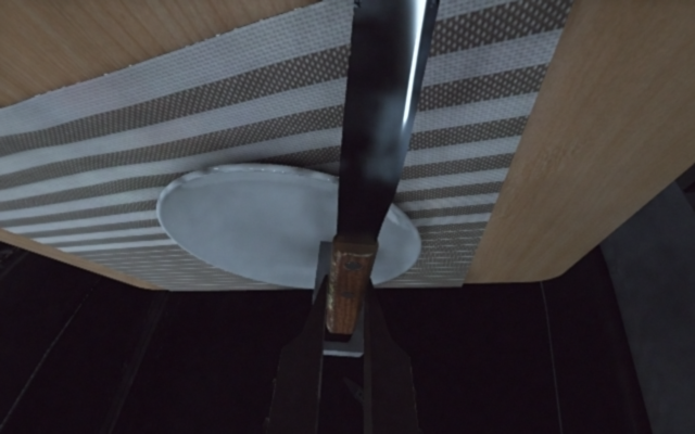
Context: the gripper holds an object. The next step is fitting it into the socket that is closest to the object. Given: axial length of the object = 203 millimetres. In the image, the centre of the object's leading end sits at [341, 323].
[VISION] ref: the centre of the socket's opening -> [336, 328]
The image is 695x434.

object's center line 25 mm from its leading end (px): [343, 311]
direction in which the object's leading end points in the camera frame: [-0.07, 0.62, 0.78]
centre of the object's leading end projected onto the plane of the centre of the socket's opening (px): [340, 329]

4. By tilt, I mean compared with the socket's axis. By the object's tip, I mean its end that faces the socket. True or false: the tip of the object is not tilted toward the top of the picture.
True

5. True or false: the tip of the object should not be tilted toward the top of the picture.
False

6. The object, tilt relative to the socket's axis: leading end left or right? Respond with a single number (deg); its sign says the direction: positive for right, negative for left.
-1
